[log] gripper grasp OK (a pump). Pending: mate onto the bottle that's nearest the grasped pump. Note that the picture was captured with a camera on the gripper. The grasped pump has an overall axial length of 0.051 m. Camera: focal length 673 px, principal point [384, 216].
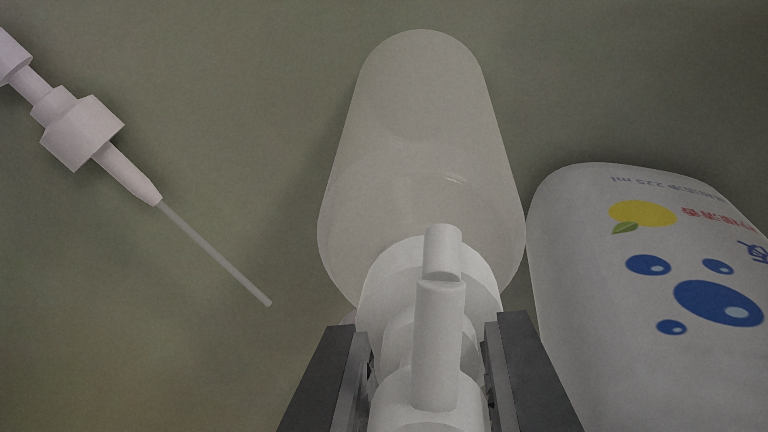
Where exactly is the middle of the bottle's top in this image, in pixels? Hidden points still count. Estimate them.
[420, 270]
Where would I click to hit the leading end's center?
[430, 298]
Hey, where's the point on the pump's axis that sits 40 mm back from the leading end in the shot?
[430, 416]
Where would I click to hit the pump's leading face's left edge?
[362, 298]
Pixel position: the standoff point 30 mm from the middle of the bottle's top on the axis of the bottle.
[420, 369]
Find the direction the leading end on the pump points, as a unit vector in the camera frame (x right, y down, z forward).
[0.06, -0.26, 0.96]
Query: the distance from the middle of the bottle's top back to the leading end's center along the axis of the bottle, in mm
12.1 mm
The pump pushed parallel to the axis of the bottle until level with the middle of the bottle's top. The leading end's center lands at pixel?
[429, 263]
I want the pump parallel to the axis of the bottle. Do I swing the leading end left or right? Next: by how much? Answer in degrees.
left, 0.5°
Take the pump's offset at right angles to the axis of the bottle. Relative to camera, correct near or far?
Far
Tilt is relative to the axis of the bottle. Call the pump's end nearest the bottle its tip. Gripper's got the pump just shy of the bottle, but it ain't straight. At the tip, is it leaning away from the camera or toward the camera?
Away
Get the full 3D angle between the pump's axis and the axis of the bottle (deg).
12.7°
